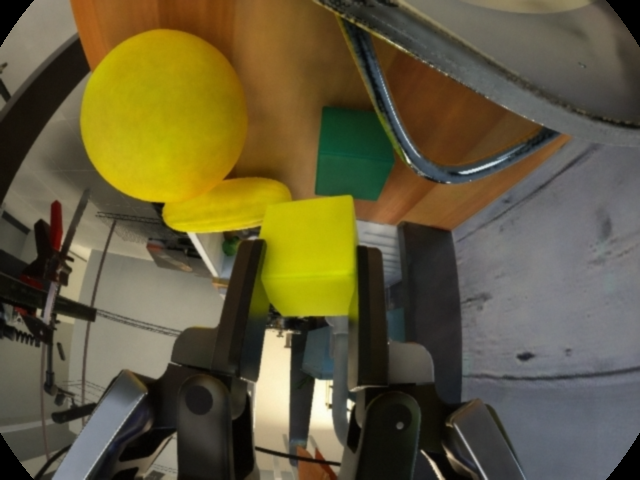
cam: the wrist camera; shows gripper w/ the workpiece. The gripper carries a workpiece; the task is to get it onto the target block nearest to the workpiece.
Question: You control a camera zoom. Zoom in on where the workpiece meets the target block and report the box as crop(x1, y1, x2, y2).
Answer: crop(210, 130, 430, 350)
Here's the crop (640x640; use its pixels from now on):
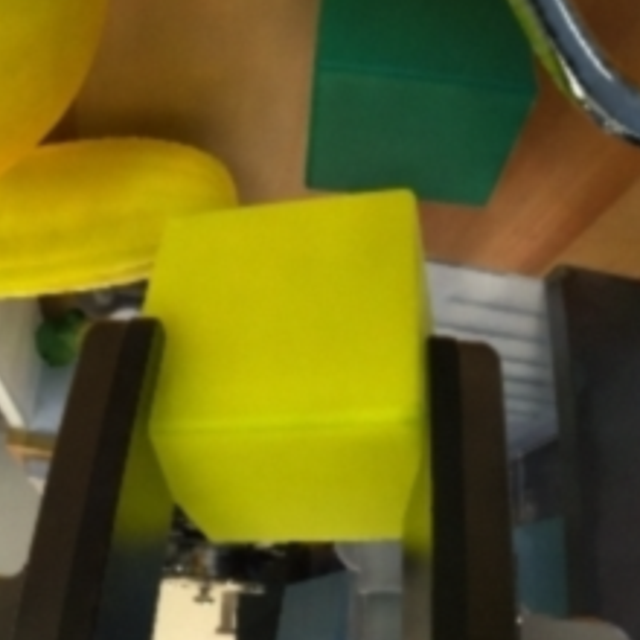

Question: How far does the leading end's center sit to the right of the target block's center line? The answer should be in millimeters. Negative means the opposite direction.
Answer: -12.5

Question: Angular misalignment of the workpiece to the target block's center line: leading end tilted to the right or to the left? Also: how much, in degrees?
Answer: left, 0.7 degrees

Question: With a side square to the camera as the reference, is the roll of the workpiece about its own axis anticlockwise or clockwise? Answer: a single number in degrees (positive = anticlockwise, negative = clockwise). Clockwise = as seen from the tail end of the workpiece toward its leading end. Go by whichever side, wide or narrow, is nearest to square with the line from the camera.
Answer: 15.4

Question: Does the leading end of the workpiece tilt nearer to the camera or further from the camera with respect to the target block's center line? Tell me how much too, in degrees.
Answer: further, 13.8 degrees

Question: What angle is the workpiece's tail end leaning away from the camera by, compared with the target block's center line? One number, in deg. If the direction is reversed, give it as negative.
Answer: -13.8

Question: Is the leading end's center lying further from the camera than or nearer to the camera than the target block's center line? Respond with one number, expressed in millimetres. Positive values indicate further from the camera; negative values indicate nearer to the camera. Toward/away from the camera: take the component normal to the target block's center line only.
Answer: 0.4

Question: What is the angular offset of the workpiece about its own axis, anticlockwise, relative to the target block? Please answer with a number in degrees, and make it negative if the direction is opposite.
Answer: 16.0

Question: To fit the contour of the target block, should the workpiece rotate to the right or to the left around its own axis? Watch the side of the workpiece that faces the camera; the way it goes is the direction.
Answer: right

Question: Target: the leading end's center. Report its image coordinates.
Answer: (311, 281)

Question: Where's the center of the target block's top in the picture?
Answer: (411, 145)

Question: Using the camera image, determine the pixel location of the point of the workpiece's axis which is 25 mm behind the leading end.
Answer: (296, 459)

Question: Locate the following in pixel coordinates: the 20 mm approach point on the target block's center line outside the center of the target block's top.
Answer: (411, 271)

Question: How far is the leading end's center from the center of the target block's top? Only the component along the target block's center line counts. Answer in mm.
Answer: 21.8 mm

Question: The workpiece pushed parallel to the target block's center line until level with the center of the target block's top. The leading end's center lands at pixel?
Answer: (322, 143)

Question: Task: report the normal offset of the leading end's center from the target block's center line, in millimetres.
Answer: 12.5 mm
